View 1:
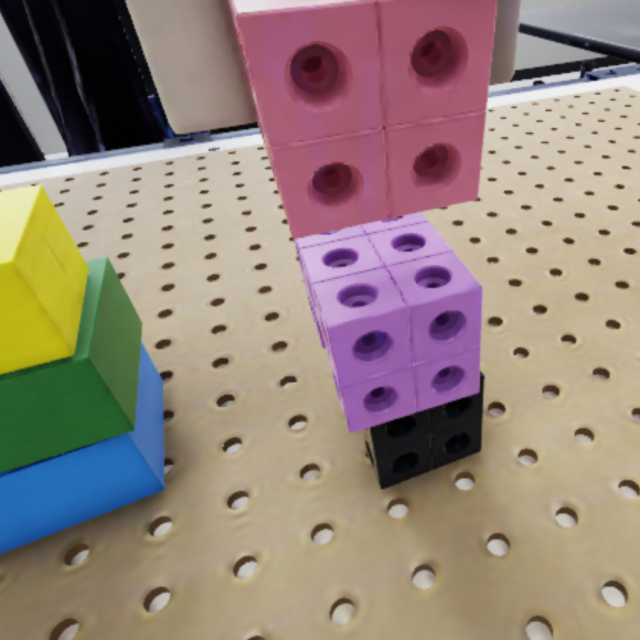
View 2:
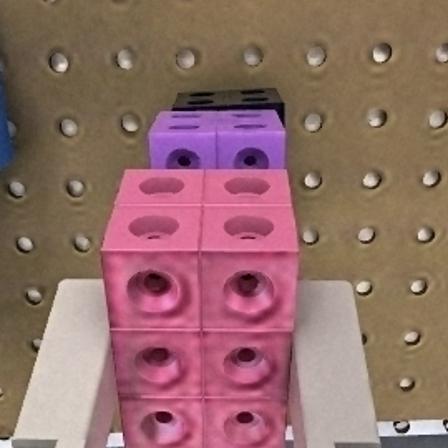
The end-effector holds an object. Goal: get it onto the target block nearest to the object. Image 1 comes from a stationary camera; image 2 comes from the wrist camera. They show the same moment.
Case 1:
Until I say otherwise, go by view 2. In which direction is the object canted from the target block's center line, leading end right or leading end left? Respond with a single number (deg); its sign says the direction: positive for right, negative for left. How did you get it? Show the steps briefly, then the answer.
Leading end at (207, 271)
30 mm back along its center line: (203, 337)
If it were straight, that would be at (205, 318)
The difference has a component of 0.9 px left
At about 4.22 px/mm, that's 0.9 / 4.22 = 0.2 mm
Its back end leans asin(0.2 / 30) = 0° that way
=> 0
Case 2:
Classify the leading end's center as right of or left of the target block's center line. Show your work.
Leading end at (207, 271), target block at (217, 228)
Gap along the axis ≈ 30.5 mm
Pushed straight on, it lands at (209, 235)
Its miss has a component of 8.4 px left
Scale that way ≈ 3.17 px/mm
Offset = 8.4 / 3.17 = 2.6 mm
=> Left
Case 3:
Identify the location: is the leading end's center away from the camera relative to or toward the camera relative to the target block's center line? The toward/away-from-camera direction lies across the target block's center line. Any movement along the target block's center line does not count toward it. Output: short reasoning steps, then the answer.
View 2: leading end at (207, 271), target block at (217, 228)
View 1: leading end at (353, 148), target block at (375, 249)
Let g be the gap along the axis, d the offset away from view 2's camera, and s the offset to the right in view 2
s ≈ -2.6 mm
In view 2 it looks 11.8 mm out along the axis: 0.31 g + 0.95 d + 0.02 s = 11.8
In view 1 it looks 25.0 mm out along the axis: 0.86 g - 0.5 d + 0.08 s = 25.0
Solving: g = 30.7 mm, d = 2.4 mm
=> Away
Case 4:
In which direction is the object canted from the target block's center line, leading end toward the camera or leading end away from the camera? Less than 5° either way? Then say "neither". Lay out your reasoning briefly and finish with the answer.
If it were straight, the object would be seen about 22° from end-on
It's seen about 32° from end-on
Its back end leans 32 - 22 = 10° away from the camera, so its leading end points toward the camera
=> Toward
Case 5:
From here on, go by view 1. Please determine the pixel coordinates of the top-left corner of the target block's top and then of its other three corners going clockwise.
(287, 219), (409, 195), (485, 287), (325, 328)
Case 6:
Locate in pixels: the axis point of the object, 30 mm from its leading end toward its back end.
(337, 9)
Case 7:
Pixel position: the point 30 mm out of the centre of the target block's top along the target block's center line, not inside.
(362, 145)
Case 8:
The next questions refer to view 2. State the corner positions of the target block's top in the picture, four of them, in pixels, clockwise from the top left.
(146, 131), (286, 130), (281, 313), (156, 314)
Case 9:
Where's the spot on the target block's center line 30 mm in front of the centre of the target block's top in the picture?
(217, 262)
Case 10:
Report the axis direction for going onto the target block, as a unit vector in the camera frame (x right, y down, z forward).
[0.00, -0.44, 0.90]
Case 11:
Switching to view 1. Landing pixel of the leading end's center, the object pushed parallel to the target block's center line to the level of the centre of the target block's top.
(368, 255)
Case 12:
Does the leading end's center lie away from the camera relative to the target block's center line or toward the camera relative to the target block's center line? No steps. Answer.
Toward
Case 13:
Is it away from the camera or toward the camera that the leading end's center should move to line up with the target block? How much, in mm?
Away, 2.8 mm
